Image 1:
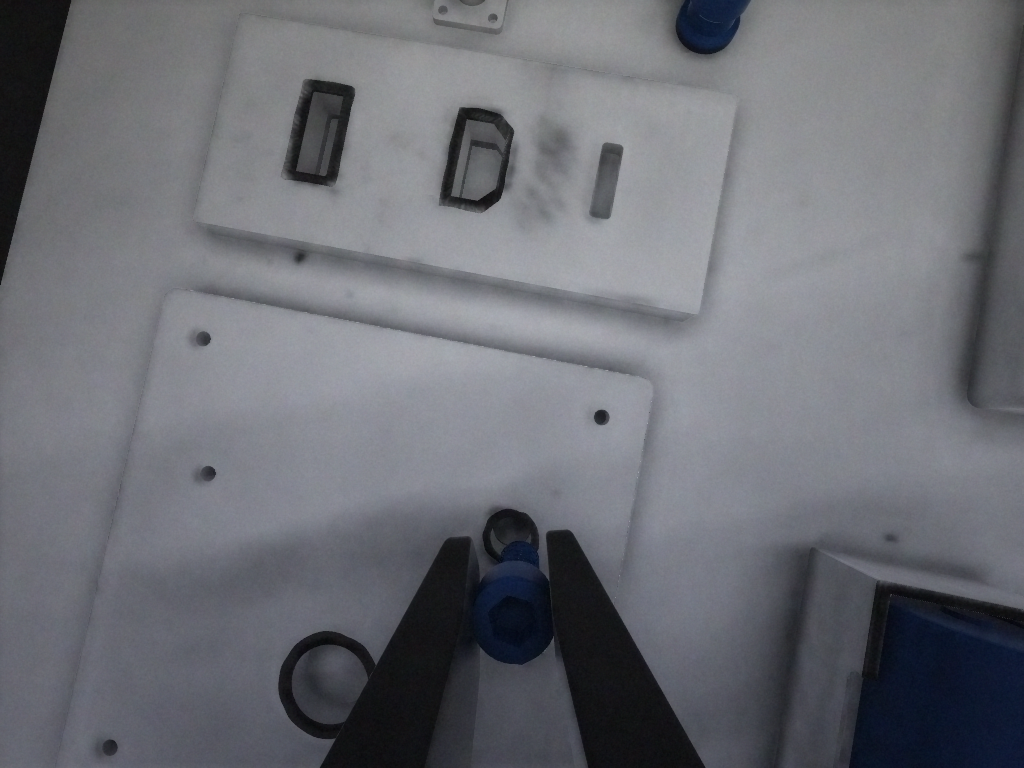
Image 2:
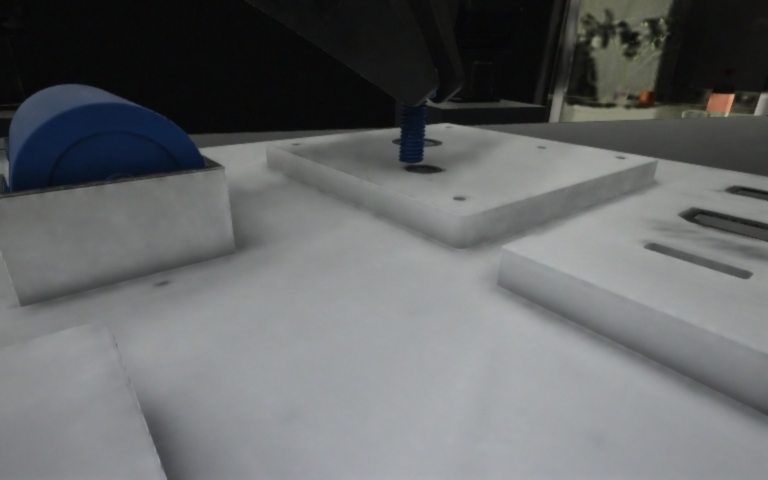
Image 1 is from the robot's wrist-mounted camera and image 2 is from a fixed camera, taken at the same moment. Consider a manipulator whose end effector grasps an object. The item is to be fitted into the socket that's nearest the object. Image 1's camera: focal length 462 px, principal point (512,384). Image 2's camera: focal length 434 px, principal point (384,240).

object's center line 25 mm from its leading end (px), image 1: (513,612)
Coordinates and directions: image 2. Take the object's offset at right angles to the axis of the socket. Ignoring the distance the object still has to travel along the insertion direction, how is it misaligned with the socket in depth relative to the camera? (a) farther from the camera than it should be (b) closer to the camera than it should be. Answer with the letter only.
a
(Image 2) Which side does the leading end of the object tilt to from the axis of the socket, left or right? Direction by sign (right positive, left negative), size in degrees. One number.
-1
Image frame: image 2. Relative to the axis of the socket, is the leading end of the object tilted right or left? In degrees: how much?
left, 1°
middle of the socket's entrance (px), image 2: (423,169)
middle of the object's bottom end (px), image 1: (519,560)
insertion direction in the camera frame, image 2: [-0.02, 0.92, 0.39]
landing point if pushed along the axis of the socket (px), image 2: (410,168)
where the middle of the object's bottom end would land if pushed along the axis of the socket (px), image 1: (519,556)
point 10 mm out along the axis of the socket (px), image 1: (508,552)
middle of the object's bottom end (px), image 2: (410,160)
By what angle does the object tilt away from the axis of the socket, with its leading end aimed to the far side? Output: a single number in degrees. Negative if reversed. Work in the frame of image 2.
0
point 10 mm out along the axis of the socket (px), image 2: (424,138)
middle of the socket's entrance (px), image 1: (510,538)
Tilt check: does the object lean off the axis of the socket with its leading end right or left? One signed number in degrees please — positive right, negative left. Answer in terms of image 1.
1
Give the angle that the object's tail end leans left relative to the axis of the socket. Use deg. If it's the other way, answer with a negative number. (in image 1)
1
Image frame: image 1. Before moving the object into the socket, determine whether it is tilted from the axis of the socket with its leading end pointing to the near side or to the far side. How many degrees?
far side, 1°
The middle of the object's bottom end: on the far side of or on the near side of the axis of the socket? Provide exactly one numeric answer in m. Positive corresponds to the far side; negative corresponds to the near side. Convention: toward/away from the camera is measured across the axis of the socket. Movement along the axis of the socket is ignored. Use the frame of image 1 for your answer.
0.0036
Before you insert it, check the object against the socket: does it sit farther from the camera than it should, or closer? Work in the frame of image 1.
Farther
